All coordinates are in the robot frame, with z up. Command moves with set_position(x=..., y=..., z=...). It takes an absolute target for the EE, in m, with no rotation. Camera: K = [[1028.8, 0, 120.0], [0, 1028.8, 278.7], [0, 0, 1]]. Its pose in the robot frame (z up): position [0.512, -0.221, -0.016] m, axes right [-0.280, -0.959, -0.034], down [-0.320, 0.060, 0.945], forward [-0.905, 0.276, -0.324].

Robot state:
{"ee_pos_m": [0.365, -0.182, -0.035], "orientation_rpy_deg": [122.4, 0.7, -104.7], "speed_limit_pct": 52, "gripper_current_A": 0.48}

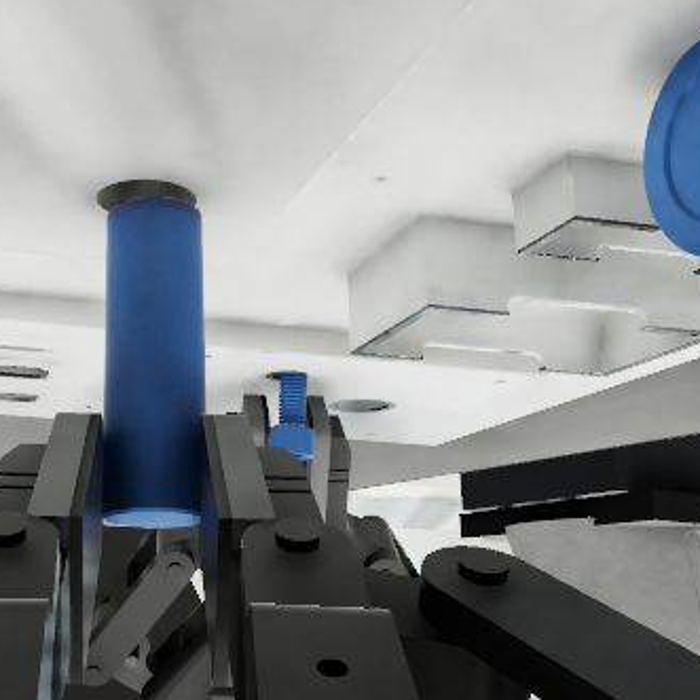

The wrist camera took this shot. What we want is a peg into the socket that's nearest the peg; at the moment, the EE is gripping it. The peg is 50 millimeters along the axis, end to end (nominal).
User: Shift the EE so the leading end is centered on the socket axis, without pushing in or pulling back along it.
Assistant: set_position(x=0.365, y=-0.181, z=-0.035)
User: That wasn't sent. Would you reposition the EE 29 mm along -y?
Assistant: set_position(x=0.365, y=-0.211, z=-0.035)
